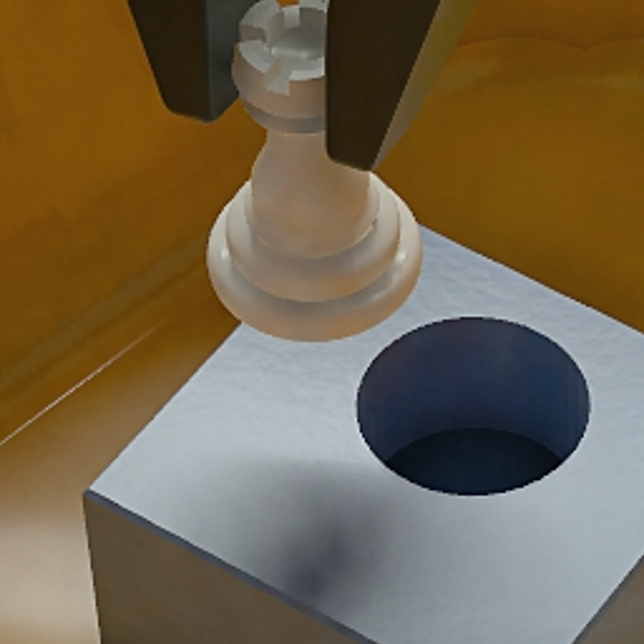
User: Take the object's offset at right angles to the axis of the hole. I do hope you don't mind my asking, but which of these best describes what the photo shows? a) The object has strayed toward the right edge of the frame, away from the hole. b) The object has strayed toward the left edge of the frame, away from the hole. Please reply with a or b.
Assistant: b

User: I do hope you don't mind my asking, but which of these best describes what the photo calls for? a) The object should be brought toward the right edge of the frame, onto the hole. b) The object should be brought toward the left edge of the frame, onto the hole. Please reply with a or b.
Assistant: a
